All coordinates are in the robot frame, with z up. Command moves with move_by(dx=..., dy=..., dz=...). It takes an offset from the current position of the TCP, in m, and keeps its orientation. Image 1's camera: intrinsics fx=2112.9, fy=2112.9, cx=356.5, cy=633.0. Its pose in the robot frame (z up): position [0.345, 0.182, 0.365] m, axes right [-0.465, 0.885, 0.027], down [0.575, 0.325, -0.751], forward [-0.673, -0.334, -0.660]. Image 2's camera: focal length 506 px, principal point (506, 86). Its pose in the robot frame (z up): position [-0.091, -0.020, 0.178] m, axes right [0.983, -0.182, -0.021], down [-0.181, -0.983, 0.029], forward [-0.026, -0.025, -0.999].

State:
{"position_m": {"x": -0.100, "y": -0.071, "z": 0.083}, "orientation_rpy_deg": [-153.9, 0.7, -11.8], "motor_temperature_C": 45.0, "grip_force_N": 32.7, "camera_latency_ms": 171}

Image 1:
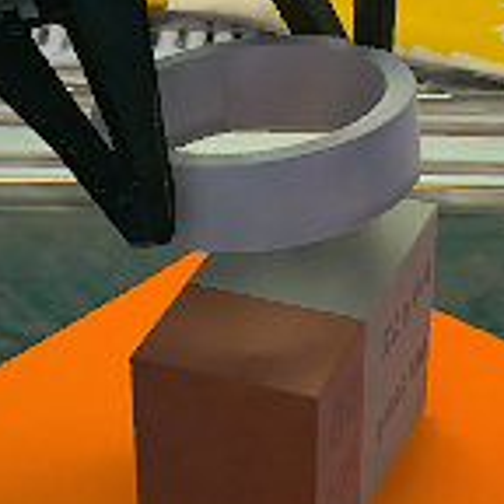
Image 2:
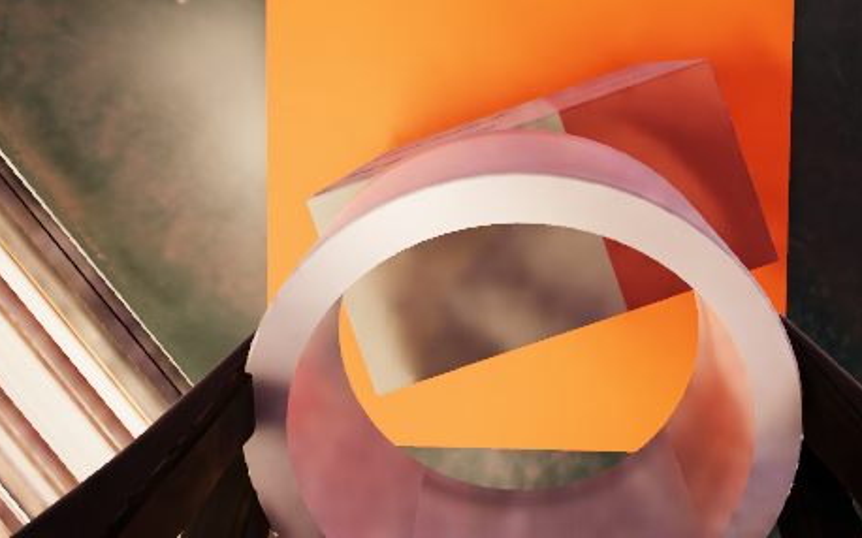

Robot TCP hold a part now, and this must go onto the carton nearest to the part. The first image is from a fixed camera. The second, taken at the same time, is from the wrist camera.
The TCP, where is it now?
{"x": -0.100, "y": -0.071, "z": 0.083}
